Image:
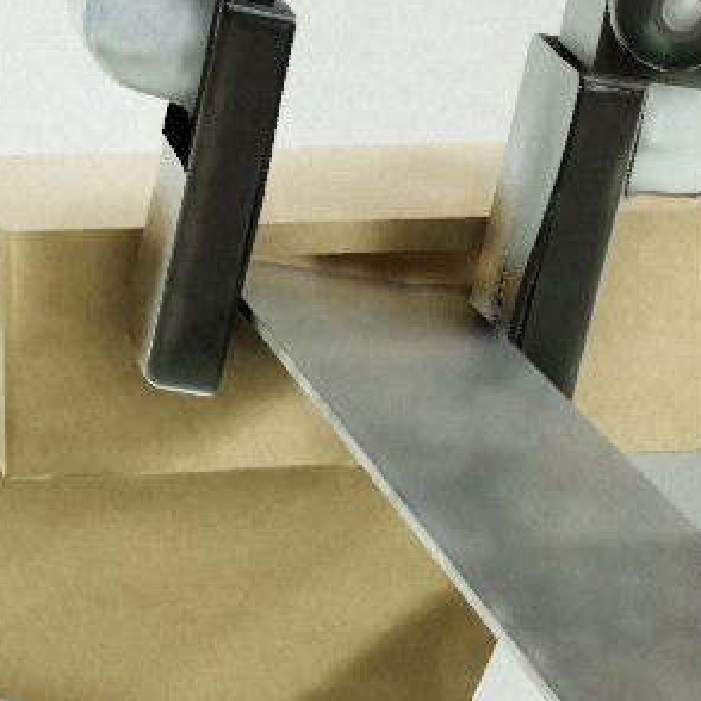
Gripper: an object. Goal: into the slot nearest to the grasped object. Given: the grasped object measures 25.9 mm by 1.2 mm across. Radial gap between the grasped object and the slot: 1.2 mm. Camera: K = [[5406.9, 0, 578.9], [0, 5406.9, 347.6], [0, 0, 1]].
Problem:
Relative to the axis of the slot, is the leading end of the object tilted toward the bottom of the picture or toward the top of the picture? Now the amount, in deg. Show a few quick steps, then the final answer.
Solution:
Leading end at (332, 277)
50 mm back along its center line: (422, 378)
If it were straight, that would be at (425, 384)
The difference has a component of 6.4 px toward the top of the picture
At about 10.87 px/mm, that's 6.4 / 10.87 = 0.6 mm
Its tail end leans asin(0.6 / 50) = 1° that way, so its leading end points toward the bottom of the picture
So: Down, 1°

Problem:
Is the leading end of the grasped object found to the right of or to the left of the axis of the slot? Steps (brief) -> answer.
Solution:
Leading end at (332, 277), slot at (390, 268)
Gap along the axis ≈ 1.1 mm
Pushed straight in, it lands at (330, 274)
Its miss has a component of 59.7 px to the left
Scale that way ≈ 9.97 px/mm
Offset = 59.7 / 9.97 = 6.0 mm
So: Left

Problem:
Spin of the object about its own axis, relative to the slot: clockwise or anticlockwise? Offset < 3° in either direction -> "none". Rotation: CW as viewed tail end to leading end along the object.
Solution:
Clockwise

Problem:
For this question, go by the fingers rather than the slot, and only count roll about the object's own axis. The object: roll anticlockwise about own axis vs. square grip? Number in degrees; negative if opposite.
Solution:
+1

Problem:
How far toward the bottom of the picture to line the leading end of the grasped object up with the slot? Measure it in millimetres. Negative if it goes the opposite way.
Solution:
-0.4

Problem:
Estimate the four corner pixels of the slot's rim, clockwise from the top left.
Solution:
(248, 256), (529, 246), (529, 280), (248, 290)

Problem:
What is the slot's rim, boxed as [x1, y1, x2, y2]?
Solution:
[248, 246, 529, 290]
